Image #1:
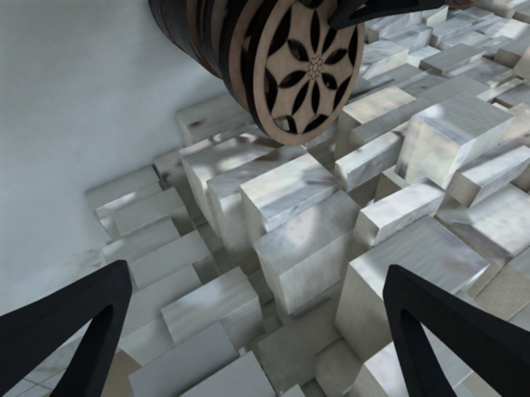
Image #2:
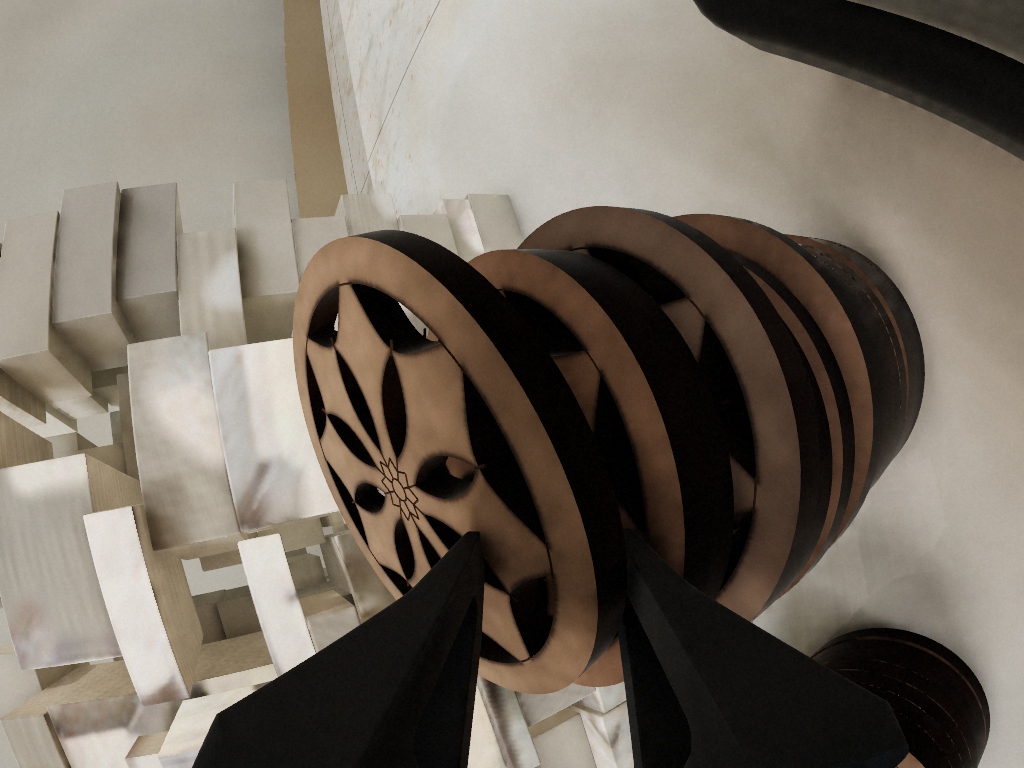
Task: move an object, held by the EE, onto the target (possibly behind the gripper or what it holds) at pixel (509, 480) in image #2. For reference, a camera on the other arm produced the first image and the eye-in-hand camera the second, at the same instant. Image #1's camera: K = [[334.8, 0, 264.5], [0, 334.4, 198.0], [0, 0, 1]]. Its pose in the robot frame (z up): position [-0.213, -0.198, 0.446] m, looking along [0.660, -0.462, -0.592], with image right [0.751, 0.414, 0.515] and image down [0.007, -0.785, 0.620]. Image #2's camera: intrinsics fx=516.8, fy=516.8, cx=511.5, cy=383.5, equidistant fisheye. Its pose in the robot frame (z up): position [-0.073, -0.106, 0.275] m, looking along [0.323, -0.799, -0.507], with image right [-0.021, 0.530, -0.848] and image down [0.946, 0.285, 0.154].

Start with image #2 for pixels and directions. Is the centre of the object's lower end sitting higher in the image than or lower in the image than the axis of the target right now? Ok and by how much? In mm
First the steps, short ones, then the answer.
Leading end at [427, 475], target at [509, 480]
Gap along the axis ≈ 25.0 mm
Pushed straight on, it lands at [503, 456]
Its miss has a component of 25.1 px toward the top of the picture
Scale that way ≈ 3.3 px/mm
Offset = 25.1 / 3.3 = 7.6 mm
Answer: Higher, 7.6 mm
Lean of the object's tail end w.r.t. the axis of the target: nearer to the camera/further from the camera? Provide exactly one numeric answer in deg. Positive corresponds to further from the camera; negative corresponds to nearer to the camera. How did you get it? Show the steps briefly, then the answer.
Leading end at [427, 475]
10 mm back along its center line: [398, 490]
If it were straight, that would be at [394, 483]
The difference has a component of 1.0 px nearer to the camera
At about 0.97 px/mm, that's 1.0 / 0.97 = 1.0 mm
Its tail end leans asin(1.0 / 10) = 6° that way, so its leading end points further from the camera
Answer: -6
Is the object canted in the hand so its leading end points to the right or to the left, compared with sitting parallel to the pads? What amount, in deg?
Right, 44 degrees
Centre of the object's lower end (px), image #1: [306, 65]
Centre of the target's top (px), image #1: [297, 52]
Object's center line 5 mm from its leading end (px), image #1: [311, 66]
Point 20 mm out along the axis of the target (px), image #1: [310, 60]
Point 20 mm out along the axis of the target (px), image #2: [450, 497]
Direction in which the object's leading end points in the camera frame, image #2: [0.72, -0.32, 0.62]
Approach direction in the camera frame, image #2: [0.85, -0.15, 0.51]
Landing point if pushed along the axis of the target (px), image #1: [290, 54]
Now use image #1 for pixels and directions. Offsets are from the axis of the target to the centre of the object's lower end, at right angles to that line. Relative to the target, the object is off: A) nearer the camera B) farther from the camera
A
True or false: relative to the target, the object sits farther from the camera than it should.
False
